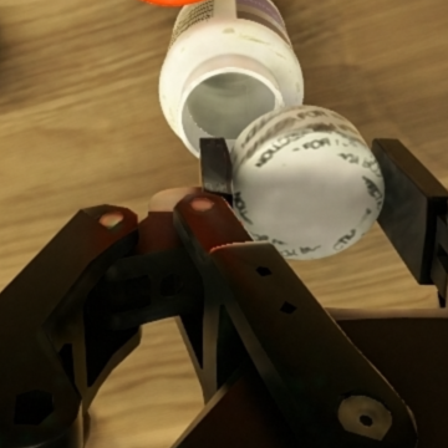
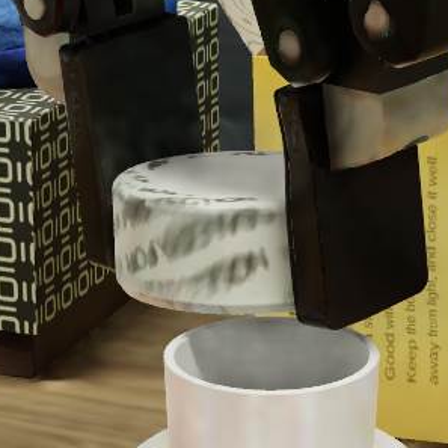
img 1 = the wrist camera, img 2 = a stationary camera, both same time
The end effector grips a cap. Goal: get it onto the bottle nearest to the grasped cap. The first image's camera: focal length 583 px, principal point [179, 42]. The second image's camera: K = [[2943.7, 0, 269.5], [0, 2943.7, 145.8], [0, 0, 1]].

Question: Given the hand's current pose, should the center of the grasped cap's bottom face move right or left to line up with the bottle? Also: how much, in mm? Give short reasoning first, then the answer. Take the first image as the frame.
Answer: Leading end at [296, 164], bottle at [231, 119]
Gap along the axis ≈ 2.8 mm
Pushed straight on, it lands at [295, 159]
Its miss has a component of 57.6 px right
Scale that way ≈ 3.55 px/mm
Offset = 57.6 / 3.55 = 16.2 mm
Final answer: 16.2 mm left
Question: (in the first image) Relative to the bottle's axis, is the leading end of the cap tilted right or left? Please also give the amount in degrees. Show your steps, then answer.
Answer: Leading end at [296, 164]
10 mm back along its center line: [303, 184]
If it were straight, that would be at [301, 182]
The difference has a component of 2.2 px right
At about 3.83 px/mm, that's 2.2 / 3.83 = 0.6 mm
Its rear end leans asin(0.6 / 10) = 3° that way, so its leading end points left
Final answer: 3 degrees left
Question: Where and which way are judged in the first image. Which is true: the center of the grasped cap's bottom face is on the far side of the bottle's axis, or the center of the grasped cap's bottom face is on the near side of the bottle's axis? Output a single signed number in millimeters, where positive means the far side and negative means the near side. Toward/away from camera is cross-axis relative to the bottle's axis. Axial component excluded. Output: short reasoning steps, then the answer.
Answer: The first image: leading end at [296, 164], bottle at [231, 119]
The second image: leading end at [244, 284], bottle at [271, 353]
Let g be the gap along the axis, d the offset away from the first image's camera, and s the offset to the right in the first image
s ≈ 16.2 mm
In the first image it looks 12.8 mm out along the axis: 0.42 g + 0.9 d - 0.11 s = 12.8
In the second image it looks 10.3 mm out along the axis: 0.93 g + 0.29 d + 0.22 s = 10.3
Solving: g = 2.6 mm, d = 15.0 mm
Final answer: 15.0
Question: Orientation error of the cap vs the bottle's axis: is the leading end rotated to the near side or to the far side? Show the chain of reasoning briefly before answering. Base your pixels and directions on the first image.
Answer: If it were straight, the cap would be seen about 30° from end-on
It's seen about 34° from end-on
Its rear end leans 34 - 30 = 4° to the far side, so its leading end points to the near side
Final answer: Near side
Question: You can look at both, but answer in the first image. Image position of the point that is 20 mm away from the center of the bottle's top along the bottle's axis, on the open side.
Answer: [232, 153]
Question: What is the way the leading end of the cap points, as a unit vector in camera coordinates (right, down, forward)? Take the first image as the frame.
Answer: [0.00, -0.35, 0.94]
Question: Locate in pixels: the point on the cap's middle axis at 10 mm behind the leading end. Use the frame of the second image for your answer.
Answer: [243, 220]
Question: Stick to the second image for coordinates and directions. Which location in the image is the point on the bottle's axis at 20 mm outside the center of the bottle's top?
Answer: [271, 221]
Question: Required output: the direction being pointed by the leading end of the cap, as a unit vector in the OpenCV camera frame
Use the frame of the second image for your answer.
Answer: [0.01, 0.98, 0.21]
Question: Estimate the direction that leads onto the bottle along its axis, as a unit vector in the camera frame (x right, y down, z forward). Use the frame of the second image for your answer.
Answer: [0.00, 0.96, 0.29]
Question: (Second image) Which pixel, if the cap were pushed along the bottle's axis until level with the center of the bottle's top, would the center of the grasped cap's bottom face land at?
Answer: [244, 301]
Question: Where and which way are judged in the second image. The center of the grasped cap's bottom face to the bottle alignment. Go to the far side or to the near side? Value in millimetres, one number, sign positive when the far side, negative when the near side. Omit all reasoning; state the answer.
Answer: -21.6
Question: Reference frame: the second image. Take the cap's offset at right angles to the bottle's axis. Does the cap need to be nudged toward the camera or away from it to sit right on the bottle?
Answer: Toward it
